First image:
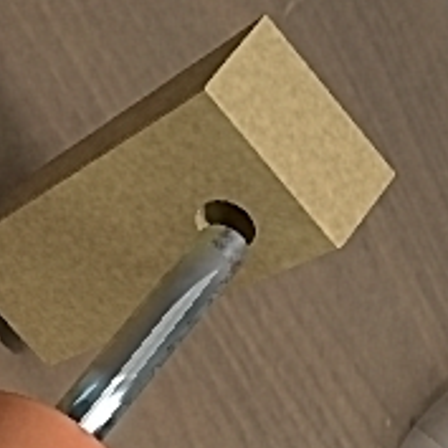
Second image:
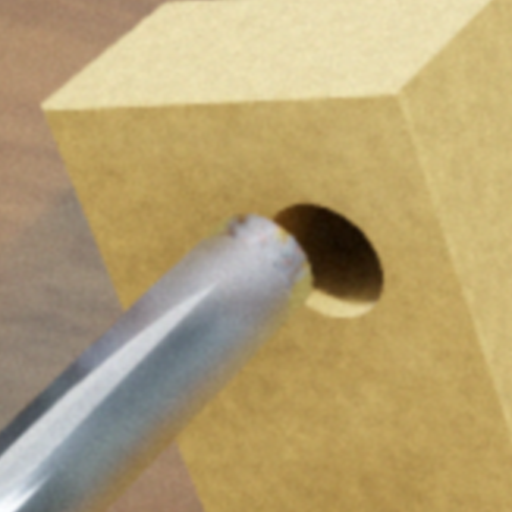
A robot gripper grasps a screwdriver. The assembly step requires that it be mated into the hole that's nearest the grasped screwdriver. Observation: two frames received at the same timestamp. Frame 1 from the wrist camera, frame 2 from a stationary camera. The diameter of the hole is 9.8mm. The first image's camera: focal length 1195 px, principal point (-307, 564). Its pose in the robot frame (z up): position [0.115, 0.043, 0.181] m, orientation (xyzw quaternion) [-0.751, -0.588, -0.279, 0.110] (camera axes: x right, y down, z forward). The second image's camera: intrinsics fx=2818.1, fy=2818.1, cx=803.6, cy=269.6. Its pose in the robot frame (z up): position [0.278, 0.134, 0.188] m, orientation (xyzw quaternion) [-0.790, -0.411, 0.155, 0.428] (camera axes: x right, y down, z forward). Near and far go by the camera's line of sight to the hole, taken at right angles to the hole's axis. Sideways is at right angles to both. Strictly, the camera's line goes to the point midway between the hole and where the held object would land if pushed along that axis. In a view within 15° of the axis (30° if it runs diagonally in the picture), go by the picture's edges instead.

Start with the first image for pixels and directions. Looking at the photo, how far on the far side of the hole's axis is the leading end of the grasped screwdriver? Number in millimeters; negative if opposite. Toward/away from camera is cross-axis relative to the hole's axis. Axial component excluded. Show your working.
The first image: leading end at (222, 246), hole at (225, 225)
The second image: leading end at (262, 262), hole at (324, 261)
Let g be the gap along the axis, d the offset away from the first image's camera, and s the offset to the right in the first image
s ≈ 1.7 mm
In the first image it looks 2.5 mm out along the axis: 0.74 g + 0.68 d = 2.5
In the second image it looks -3.1 mm across the axis (right is positive): 0.97 d + 0.25 s = -3.1
Solving: g = 6.7 mm, d = -3.6 mm
Final answer: -3.6
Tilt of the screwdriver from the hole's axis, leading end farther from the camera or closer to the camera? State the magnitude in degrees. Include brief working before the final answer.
If it were straight, the screwdriver would be seen about 48° from end-on
It's seen about 48° from end-on
Its back end leans 48 - 48 = 0°
Final answer: 0 degrees
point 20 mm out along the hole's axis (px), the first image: (159, 309)
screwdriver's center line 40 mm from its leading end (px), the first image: (78, 423)
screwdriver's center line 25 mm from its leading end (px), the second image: (60, 465)
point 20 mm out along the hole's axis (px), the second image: (178, 411)
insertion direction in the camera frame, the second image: [0.37, -0.52, 0.77]
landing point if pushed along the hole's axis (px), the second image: (310, 214)
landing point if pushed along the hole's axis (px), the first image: (245, 217)
